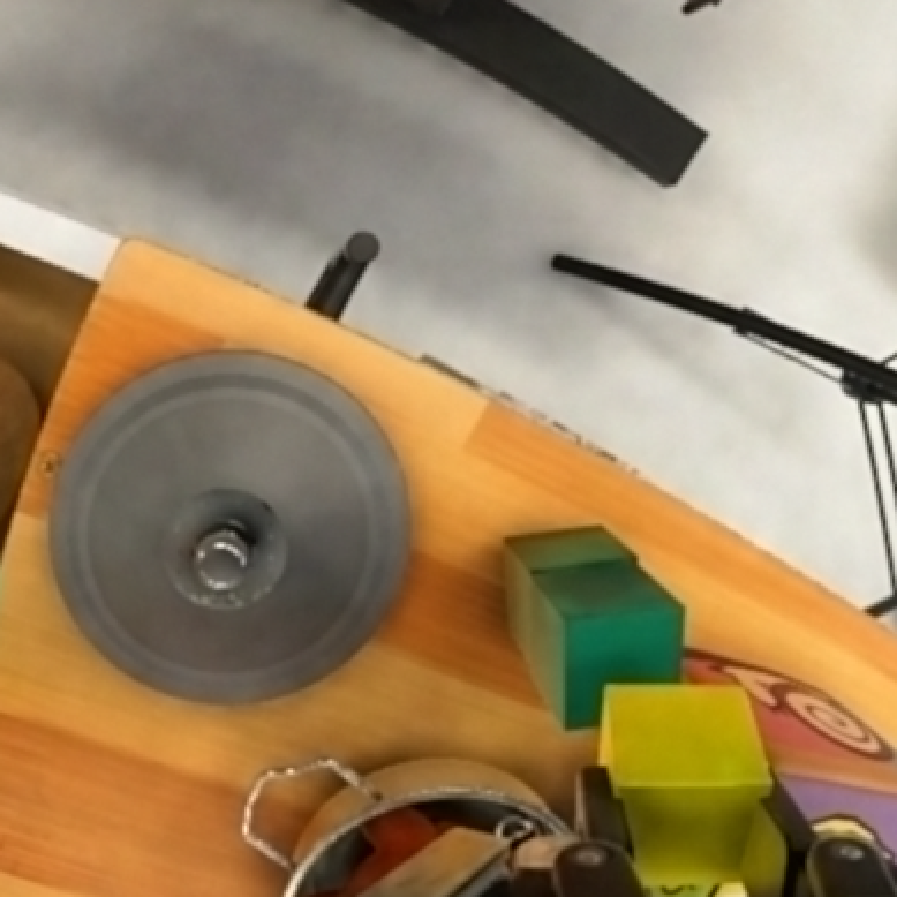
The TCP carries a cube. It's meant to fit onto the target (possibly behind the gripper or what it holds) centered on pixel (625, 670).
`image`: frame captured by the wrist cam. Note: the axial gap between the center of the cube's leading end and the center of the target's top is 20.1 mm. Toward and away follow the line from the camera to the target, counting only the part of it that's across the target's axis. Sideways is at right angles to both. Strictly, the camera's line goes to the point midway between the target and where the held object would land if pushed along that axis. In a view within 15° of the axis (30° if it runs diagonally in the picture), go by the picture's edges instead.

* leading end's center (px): (667, 738)
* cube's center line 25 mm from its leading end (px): (682, 826)
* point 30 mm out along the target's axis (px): (678, 736)
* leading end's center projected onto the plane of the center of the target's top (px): (633, 695)

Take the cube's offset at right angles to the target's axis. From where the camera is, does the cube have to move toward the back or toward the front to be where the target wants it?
front

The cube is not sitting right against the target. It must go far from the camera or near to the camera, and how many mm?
Near to the camera, by 7.0 mm.

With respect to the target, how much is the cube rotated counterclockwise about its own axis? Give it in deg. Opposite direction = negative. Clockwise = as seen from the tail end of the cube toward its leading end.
0

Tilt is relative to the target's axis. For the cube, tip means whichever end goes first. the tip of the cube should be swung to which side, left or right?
left

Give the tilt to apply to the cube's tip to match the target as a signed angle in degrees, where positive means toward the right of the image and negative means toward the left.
-19°
